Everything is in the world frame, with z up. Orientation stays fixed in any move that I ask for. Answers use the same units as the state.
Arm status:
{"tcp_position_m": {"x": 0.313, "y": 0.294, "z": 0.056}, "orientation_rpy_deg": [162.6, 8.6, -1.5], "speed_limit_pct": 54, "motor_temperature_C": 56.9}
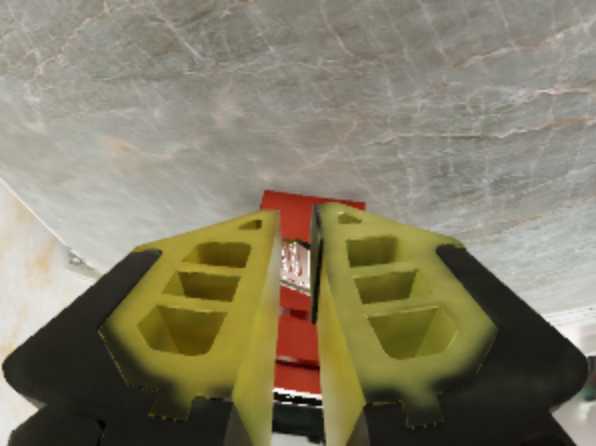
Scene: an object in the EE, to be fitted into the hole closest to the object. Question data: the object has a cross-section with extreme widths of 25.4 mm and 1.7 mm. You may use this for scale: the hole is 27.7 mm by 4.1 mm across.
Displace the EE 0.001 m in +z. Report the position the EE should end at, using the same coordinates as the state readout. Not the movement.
{"x": 0.313, "y": 0.294, "z": 0.057}
